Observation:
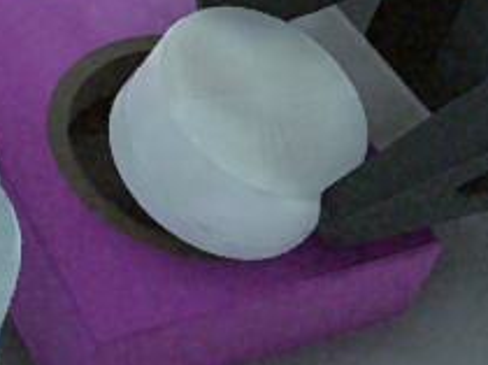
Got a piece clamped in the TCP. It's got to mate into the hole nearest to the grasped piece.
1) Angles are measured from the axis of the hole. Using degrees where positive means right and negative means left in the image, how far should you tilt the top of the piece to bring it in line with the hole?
-12°
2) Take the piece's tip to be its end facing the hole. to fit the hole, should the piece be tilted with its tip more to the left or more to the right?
right
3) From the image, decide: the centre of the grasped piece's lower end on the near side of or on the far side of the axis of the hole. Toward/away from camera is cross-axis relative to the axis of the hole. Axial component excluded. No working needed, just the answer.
near side
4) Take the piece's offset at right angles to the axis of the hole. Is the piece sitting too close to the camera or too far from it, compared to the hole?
Too close
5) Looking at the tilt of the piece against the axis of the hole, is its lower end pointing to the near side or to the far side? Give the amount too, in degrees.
0 degrees
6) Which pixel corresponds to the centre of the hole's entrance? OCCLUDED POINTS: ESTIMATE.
(196, 141)
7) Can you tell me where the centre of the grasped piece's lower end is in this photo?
(218, 157)
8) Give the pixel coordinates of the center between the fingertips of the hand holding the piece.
(261, 116)
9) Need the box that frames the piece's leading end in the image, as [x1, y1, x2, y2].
[109, 62, 322, 259]
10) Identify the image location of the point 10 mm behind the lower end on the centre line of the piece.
(259, 107)
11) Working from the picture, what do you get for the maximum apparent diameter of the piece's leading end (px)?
236
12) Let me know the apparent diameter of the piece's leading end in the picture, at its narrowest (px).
167
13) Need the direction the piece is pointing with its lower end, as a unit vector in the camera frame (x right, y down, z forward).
[-0.55, 0.62, 0.56]
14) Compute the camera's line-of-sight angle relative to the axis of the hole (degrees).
45
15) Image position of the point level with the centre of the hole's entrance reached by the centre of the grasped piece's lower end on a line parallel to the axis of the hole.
(212, 173)
